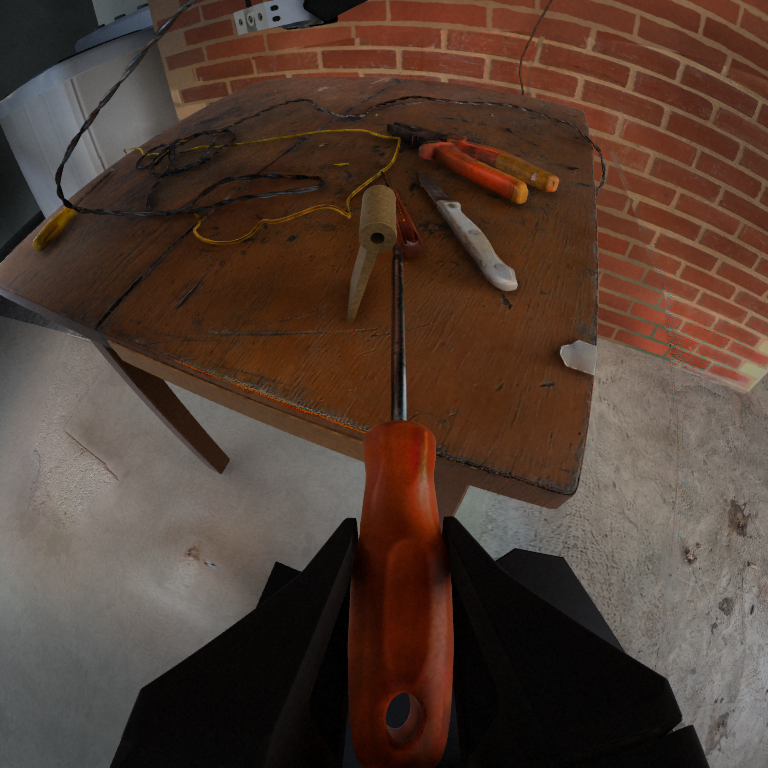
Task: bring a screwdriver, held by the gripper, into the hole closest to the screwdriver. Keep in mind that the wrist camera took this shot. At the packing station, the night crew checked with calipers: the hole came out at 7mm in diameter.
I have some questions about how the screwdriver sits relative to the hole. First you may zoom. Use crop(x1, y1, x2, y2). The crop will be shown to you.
crop(350, 200, 450, 300)
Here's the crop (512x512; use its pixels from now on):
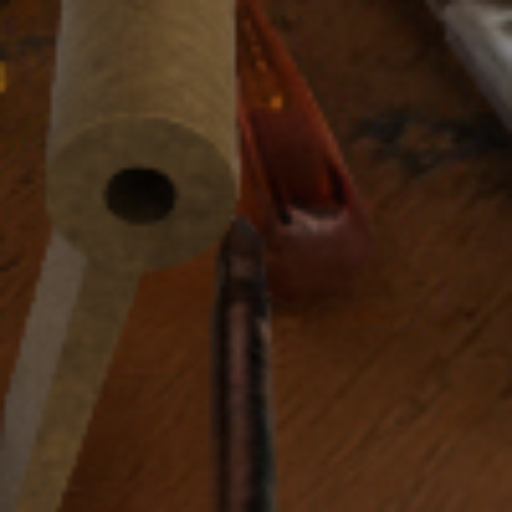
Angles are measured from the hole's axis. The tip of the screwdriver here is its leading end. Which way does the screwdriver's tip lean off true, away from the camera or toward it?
Away
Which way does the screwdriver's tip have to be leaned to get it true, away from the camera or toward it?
Toward
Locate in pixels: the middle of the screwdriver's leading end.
(238, 217)
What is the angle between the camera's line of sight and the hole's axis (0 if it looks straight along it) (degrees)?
35
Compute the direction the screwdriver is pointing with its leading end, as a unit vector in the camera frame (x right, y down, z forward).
[0.01, -0.79, 0.61]
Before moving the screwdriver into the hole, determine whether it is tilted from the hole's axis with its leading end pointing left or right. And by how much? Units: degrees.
0°
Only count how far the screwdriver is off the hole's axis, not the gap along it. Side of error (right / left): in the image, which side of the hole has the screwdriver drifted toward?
Right
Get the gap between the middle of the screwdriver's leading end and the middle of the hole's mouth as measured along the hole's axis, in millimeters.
3.8
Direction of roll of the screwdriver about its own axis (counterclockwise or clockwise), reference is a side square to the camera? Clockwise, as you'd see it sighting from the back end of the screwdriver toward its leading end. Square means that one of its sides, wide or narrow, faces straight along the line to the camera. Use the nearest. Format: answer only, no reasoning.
clockwise
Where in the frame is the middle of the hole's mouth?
(140, 195)
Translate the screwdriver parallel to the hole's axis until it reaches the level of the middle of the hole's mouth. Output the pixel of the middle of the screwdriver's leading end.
(238, 195)
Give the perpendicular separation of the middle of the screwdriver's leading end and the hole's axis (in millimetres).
9.4
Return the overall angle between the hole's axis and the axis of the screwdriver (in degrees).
4
